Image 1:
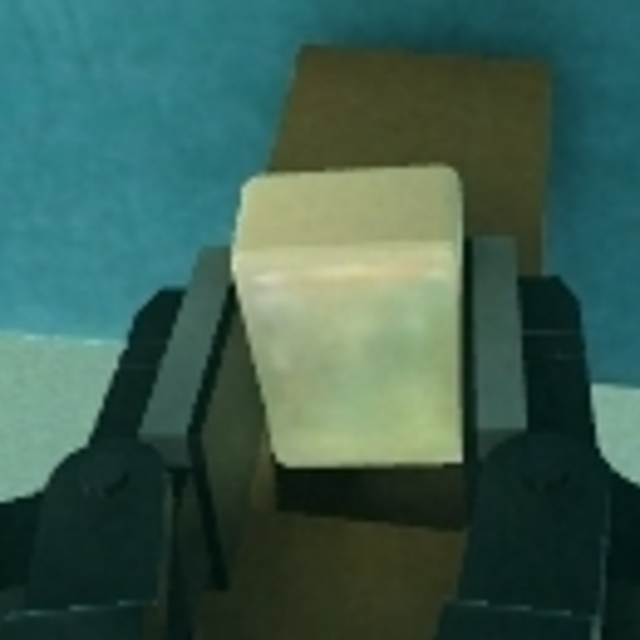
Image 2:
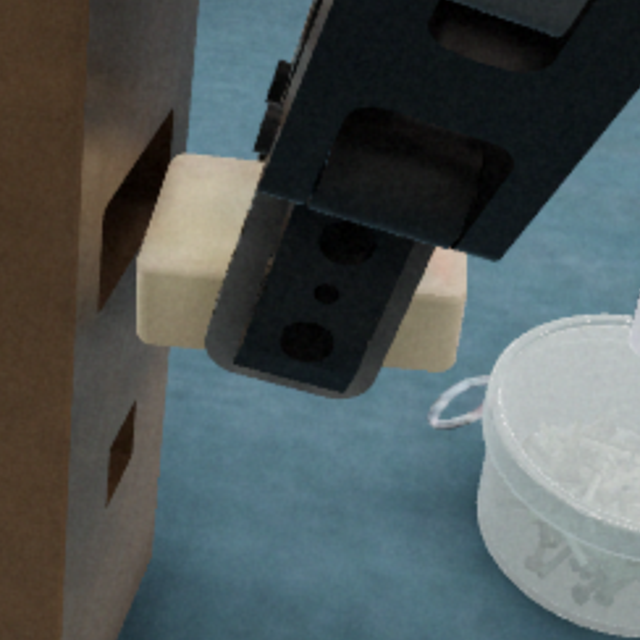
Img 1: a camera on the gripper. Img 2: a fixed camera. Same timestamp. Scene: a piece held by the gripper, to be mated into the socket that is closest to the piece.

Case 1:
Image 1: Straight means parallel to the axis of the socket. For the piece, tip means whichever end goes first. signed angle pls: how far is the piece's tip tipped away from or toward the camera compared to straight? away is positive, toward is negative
+2°
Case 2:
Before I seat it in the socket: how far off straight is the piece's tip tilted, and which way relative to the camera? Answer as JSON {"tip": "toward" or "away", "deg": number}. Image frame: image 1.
{"tip": "away", "deg": 2}
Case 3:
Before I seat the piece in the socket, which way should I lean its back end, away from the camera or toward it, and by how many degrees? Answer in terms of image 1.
Away from the camera, by 2 degrees.
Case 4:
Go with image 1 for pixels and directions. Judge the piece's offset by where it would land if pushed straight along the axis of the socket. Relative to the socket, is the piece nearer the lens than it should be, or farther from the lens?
Farther
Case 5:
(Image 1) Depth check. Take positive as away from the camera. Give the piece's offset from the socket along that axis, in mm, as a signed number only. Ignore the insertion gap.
+4.6
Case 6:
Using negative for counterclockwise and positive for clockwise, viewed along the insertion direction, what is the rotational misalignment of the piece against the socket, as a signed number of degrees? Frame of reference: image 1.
-4°
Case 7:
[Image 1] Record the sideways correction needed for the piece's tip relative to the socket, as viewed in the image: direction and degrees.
Left, 5°
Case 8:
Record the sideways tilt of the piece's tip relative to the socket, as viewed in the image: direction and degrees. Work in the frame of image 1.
Right, 5°
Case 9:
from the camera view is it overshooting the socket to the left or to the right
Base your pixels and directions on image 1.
to the right
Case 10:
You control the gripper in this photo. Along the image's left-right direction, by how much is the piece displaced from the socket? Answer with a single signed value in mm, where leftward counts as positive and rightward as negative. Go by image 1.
-1.6 mm
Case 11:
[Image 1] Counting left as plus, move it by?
1.6 mm
